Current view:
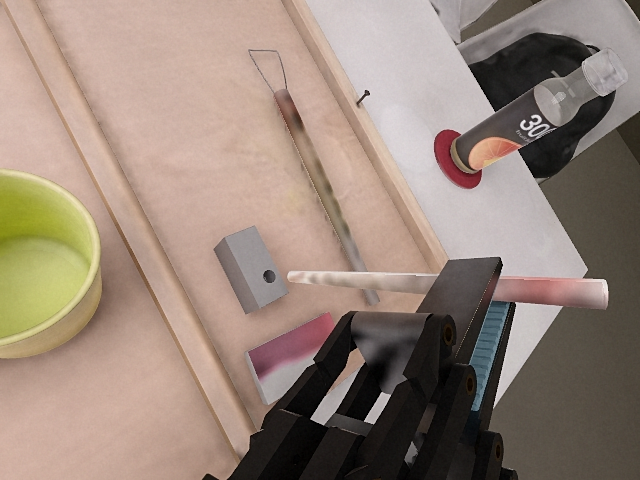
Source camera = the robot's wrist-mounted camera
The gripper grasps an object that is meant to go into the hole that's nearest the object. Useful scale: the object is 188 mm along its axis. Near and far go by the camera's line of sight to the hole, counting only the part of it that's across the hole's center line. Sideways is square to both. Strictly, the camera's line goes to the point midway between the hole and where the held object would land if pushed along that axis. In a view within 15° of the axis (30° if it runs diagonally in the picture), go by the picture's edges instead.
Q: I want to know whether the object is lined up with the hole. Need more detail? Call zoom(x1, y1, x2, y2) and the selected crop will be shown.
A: zoom(240, 240, 340, 340)
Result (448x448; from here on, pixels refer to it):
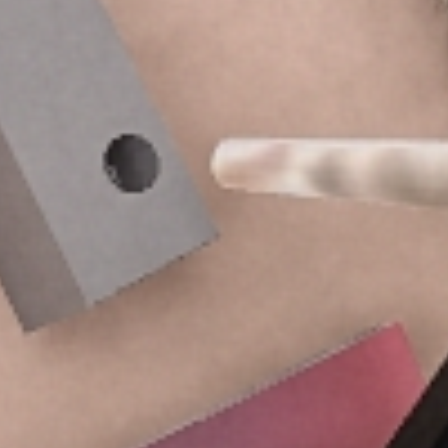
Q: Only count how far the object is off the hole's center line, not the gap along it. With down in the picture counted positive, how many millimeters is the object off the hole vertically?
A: 8.1 mm
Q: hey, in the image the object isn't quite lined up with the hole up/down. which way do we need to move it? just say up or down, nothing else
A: up
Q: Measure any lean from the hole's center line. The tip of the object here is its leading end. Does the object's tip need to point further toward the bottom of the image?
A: Yes
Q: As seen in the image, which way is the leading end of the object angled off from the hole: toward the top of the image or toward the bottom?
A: top
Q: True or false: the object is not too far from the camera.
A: False
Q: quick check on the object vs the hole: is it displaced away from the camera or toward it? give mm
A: away from the camera, 9.5 mm
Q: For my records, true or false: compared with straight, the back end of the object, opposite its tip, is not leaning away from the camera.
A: False
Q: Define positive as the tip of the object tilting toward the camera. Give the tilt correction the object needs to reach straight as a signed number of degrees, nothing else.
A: -4
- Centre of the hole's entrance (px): (131, 163)
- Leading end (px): (232, 163)
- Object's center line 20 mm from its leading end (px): (309, 167)
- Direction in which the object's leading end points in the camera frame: [-0.66, 0.04, 0.75]
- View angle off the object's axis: 37 degrees
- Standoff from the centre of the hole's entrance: 13.9 mm
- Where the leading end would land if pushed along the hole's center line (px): (198, 181)
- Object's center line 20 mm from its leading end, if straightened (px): (287, 135)
